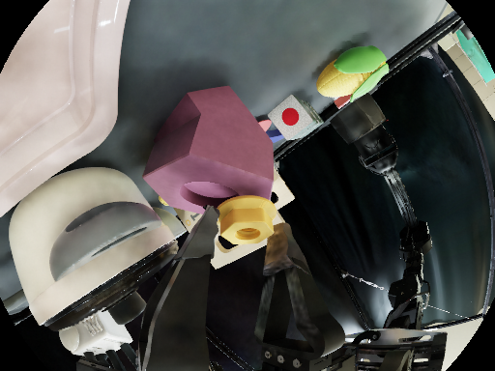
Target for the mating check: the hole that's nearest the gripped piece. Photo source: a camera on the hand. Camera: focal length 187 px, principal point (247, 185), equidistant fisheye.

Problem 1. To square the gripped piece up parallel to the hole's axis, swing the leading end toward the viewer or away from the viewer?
toward
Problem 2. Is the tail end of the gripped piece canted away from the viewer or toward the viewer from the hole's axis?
toward
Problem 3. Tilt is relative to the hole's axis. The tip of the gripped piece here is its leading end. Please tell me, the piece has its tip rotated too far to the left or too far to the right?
Too far to the left.
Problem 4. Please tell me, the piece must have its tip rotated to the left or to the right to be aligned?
To the right.
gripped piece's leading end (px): (245, 214)
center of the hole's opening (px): (209, 196)
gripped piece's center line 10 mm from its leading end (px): (247, 229)
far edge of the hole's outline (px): (210, 207)
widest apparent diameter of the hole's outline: 62 px
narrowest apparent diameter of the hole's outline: 25 px
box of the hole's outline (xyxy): [179, 181, 240, 208]
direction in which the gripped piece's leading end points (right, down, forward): [-0.08, -0.74, 0.67]
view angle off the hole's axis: 66.5 degrees
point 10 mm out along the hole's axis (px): (207, 212)
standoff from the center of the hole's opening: 8.7 mm
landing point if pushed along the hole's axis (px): (246, 200)
